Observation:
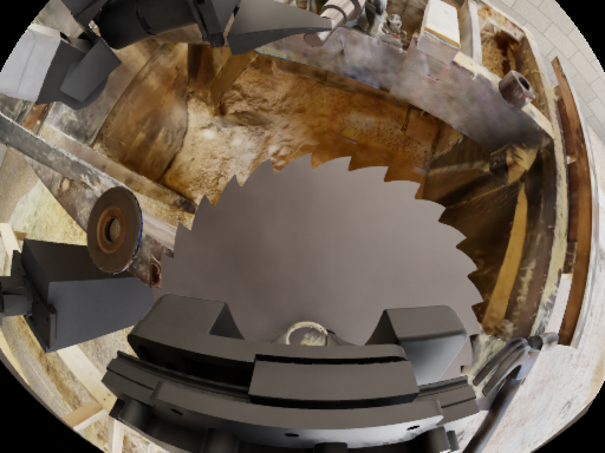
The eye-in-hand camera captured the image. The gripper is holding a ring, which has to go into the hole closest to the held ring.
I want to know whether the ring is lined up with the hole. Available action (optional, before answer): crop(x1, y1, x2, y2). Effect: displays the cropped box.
crop(260, 280, 380, 400)
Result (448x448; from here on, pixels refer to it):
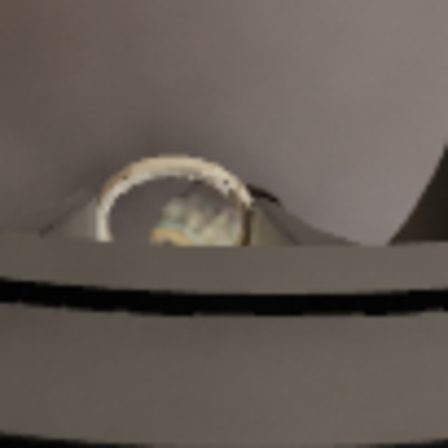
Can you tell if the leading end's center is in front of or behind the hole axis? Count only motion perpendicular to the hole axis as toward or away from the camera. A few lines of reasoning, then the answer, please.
Leading end at (174, 219), hole at (223, 247)
Gap along the axis ≈ 16.0 mm
Pushed straight in, it lands at (174, 194)
Its miss has a component of 56.3 px toward the viewer
Scale that way ≈ 4.38 px/mm
Offset = 56.3 / 4.38 = 12.9 mm
=> In front
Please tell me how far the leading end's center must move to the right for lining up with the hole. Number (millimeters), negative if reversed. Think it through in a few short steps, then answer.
Leading end at (174, 219), hole at (223, 247)
Gap along the axis ≈ 16.0 mm
Pushed straight in, it lands at (174, 194)
Its miss has a component of 45.6 px to the left
Scale that way ≈ 4.85 px/mm
Offset = 45.6 / 4.85 = 9.4 mm
=> 9.4
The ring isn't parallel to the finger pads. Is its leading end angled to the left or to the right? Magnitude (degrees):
Unclear from this view: somewhere between 31° left and 26° right. I'd look again from closer, or from another side.
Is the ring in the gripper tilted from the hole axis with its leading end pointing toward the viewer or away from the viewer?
Toward
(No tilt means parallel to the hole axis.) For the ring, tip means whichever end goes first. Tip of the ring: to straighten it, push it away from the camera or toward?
Away
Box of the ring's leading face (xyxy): [93, 155, 255, 277]
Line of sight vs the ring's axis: 39°
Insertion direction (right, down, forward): [0.03, 0.13, 0.99]
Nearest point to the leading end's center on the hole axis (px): (227, 277)
